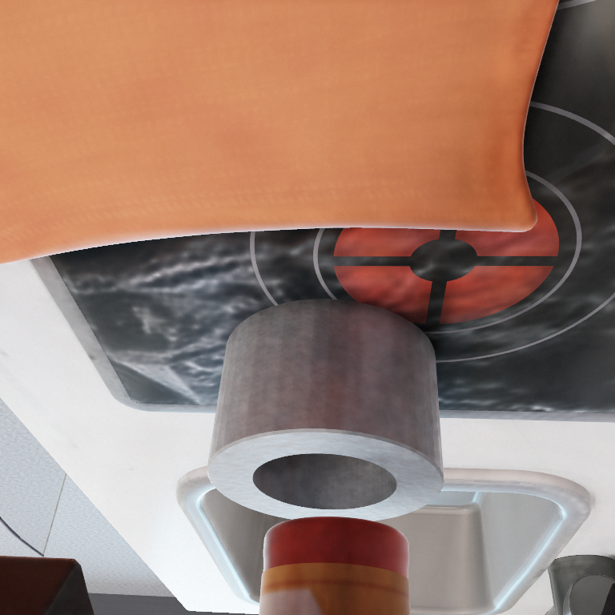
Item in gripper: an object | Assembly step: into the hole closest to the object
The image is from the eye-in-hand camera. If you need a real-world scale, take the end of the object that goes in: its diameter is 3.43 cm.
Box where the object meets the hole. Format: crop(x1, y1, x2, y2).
crop(210, 305, 520, 615)
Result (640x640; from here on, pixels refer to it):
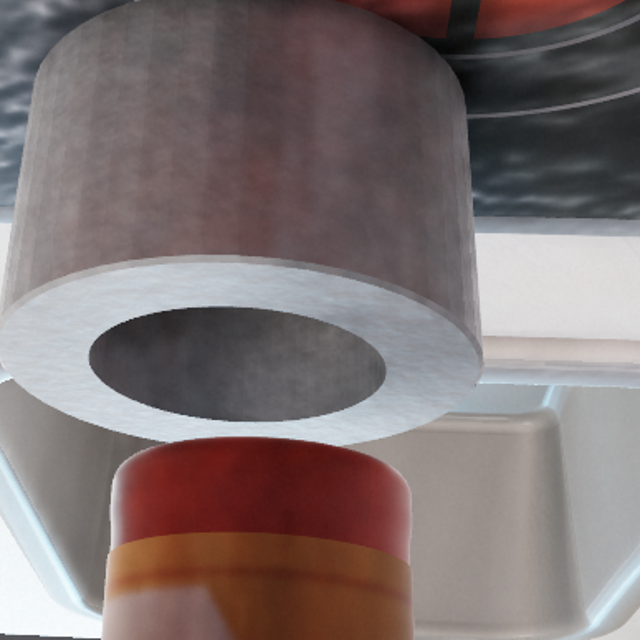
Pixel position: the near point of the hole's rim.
(237, 306)
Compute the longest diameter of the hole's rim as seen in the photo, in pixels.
298 px
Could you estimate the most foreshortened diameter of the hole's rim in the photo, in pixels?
115 px
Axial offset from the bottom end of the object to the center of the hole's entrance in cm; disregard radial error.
1.37 cm
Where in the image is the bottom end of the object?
(261, 471)
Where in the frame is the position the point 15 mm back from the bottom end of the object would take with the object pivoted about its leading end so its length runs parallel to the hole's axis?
(257, 609)
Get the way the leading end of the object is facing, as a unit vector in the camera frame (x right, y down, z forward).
[0.05, -0.83, 0.56]
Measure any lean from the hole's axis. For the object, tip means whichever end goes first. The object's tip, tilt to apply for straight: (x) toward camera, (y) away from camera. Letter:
y
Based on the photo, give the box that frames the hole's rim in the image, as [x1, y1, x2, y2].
[89, 306, 386, 422]
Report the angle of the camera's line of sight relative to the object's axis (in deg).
75°
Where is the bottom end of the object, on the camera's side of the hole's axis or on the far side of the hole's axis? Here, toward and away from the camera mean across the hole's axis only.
Camera's side
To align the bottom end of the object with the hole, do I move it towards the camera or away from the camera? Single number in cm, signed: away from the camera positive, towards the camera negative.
0.38
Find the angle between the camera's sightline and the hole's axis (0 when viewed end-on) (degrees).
68°
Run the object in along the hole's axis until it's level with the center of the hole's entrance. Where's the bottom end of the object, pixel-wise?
(265, 358)
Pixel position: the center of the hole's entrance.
(236, 369)
